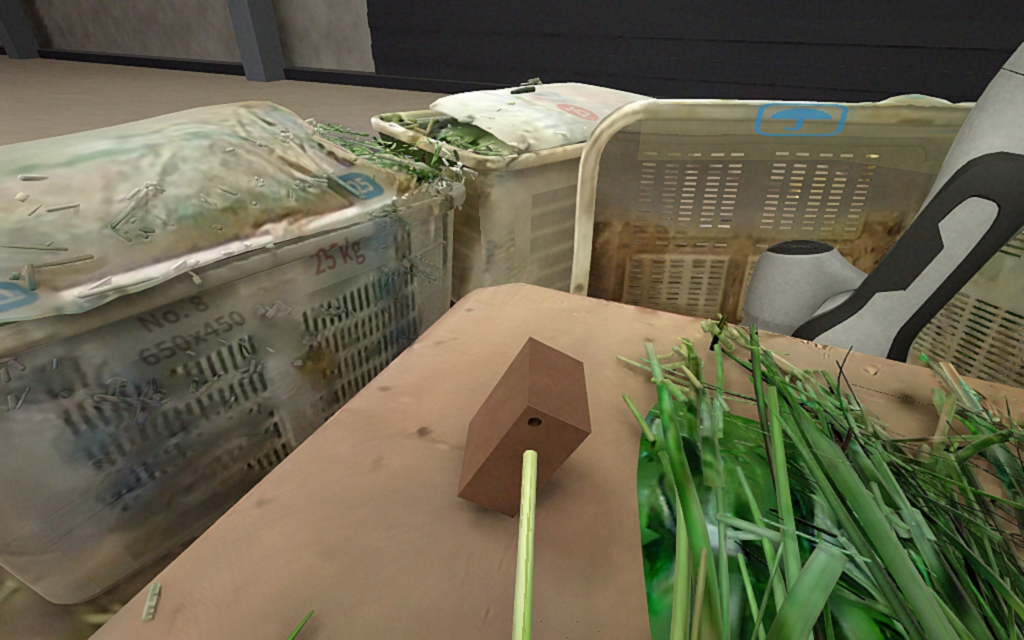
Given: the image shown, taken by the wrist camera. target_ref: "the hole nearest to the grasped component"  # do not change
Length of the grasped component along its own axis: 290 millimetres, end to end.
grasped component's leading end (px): (530, 452)
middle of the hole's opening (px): (534, 422)
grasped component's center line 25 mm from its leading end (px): (527, 512)
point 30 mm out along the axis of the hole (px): (533, 483)
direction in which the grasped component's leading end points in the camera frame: [0.07, -0.52, 0.85]
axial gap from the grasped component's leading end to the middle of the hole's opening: 22.3 mm
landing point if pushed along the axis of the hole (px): (531, 408)
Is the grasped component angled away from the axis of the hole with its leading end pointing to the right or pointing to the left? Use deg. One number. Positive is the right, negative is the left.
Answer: 1
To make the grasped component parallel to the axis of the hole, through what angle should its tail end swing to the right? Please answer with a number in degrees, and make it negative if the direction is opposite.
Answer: 1
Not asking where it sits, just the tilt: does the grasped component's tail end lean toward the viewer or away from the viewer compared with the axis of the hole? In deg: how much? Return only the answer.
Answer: 1 degree toward
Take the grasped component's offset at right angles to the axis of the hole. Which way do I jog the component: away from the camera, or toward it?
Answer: away
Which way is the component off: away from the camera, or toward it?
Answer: toward
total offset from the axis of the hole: 7.4 mm
